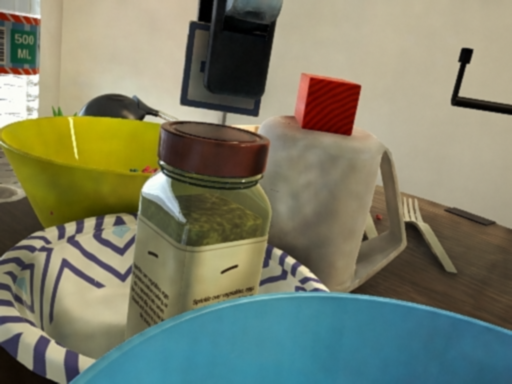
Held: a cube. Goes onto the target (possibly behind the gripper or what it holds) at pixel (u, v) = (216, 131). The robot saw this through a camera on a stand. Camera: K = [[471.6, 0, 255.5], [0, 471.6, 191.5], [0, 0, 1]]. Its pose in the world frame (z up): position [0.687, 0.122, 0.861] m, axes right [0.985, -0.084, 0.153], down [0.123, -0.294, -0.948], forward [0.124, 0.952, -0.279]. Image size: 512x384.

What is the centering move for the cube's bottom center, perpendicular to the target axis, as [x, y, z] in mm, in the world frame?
[0.1, -5.5, 0.0]
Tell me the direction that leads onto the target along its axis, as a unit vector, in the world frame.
[0.00, 0.00, -1.00]
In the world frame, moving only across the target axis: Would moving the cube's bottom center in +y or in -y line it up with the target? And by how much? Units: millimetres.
Hard to tell from this view: probably between 12.0 mm -y and 2.0 mm -y. I'd look again from closer, or from another side.
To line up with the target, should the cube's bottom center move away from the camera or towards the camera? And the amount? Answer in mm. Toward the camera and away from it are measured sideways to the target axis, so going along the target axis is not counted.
Hard to tell from this view: somewhere between 12.0 mm towards and 2.0 mm towards. A closer look or another angle would help.
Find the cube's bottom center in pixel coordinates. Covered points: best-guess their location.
[218, 107]
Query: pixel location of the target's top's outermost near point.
[214, 142]
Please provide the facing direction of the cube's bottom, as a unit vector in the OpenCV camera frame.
[-0.16, 0.95, 0.27]
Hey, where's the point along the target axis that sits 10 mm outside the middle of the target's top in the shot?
[219, 106]
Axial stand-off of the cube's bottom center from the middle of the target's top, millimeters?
8.9 mm
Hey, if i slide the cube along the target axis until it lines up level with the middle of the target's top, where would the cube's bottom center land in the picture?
[215, 129]
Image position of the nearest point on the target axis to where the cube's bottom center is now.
[219, 109]
